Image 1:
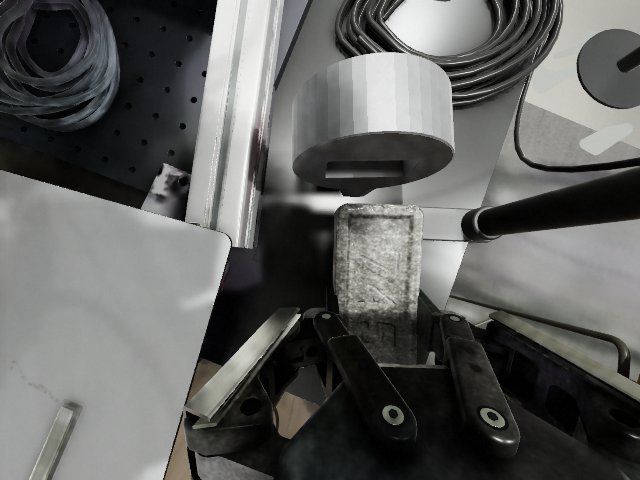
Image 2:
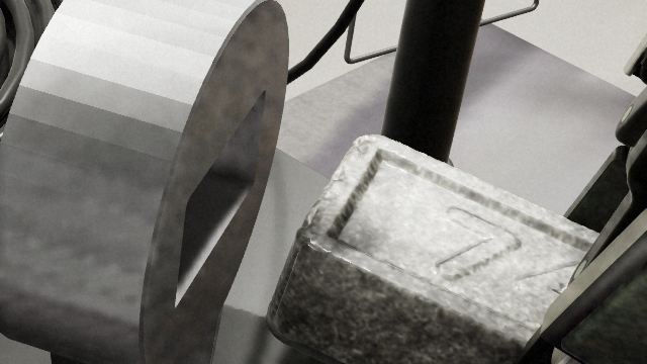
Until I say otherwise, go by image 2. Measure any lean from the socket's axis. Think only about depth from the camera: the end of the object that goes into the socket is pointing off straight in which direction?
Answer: Toward the camera
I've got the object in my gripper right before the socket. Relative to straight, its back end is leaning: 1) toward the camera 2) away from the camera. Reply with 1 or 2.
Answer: 2
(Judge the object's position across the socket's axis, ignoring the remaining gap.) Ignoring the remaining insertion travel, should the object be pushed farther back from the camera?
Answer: No.
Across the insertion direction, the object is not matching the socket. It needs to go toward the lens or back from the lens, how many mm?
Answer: Toward the lens, 7 mm.
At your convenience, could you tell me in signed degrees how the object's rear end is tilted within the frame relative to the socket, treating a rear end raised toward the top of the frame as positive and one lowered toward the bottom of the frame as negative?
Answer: -7°
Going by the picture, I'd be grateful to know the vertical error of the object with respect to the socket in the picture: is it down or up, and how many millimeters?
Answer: Down, 1 mm
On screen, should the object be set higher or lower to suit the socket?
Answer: higher
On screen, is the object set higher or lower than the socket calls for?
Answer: lower
